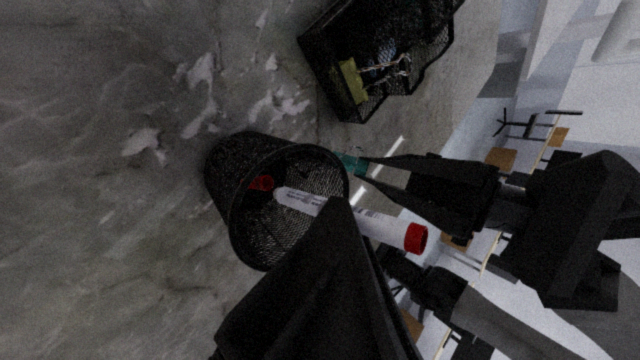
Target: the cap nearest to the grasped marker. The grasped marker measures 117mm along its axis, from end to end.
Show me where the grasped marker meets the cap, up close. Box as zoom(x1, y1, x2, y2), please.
zoom(220, 150, 320, 250)
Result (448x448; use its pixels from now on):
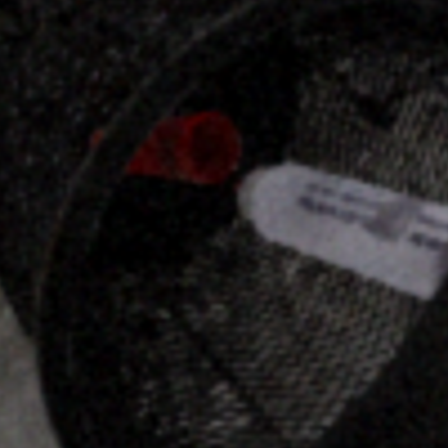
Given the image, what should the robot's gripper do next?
Swing the grasped marker's back end 10° toward the top of the picture and 11° further from the camera, pivoting on its leading end. Move the grasped marker 8 mm toward the top of the picture and 5 mm further from the camera. Then push it straight in.
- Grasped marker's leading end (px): (235, 186)
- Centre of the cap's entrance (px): (215, 147)
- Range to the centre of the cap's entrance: 17.9 cm
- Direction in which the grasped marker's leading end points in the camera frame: [-0.73, -0.14, 0.67]
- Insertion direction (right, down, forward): [-0.85, 0.02, 0.52]
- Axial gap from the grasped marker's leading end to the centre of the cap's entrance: 10 mm
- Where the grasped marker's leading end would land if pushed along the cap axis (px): (196, 185)
